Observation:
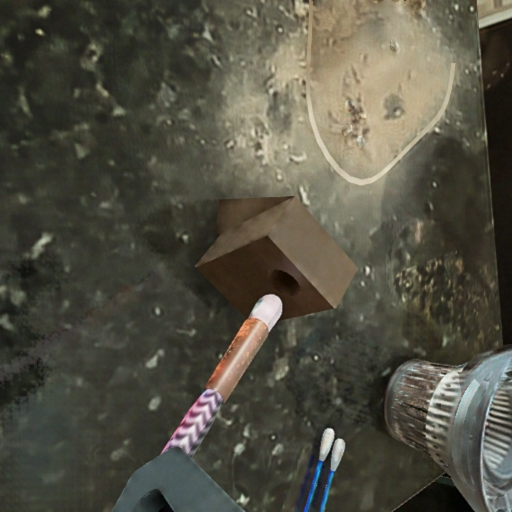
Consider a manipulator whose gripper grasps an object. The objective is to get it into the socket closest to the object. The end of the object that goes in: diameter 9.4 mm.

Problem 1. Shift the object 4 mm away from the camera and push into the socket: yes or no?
No. That move goes the wrong way. Swing the object's back end 11 degrees away from the camera, pivoting on its leading end. Shift the object 4 mm towards the camera. Then push it straight in.
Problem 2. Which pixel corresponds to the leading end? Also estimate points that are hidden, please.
[275, 298]
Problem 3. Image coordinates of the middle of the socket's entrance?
[283, 282]
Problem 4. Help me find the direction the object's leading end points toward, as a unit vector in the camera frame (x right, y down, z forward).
[0.42, -0.58, 0.70]
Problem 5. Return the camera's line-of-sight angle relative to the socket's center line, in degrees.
57 degrees
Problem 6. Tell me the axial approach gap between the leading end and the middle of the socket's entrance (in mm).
5 mm
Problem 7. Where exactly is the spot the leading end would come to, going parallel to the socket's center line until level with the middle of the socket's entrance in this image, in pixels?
[281, 288]
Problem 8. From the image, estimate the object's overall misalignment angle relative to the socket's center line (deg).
11 degrees
